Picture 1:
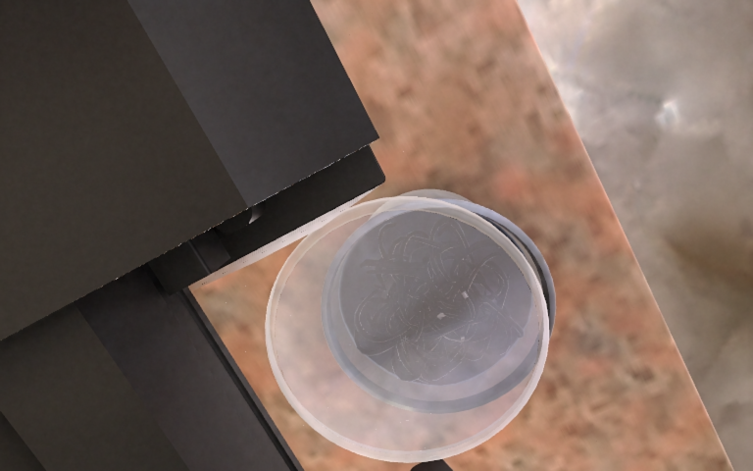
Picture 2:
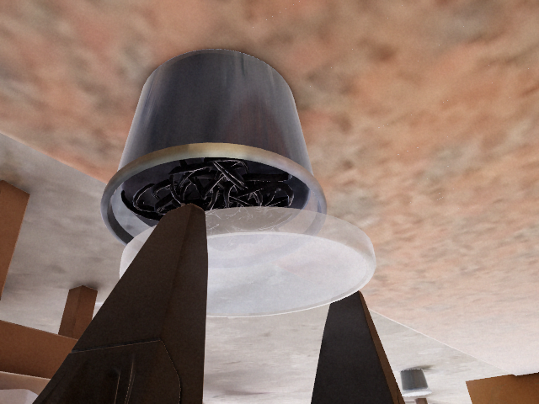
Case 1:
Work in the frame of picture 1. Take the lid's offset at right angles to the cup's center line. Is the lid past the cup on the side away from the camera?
No
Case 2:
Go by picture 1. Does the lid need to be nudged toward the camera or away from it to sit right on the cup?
Away from it
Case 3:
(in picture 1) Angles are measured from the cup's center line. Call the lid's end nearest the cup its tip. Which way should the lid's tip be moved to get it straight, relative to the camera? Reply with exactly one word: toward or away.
toward
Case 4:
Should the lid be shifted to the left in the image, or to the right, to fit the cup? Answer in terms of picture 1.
It should be shifted to the right.
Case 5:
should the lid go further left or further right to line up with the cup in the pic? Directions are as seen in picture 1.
further right
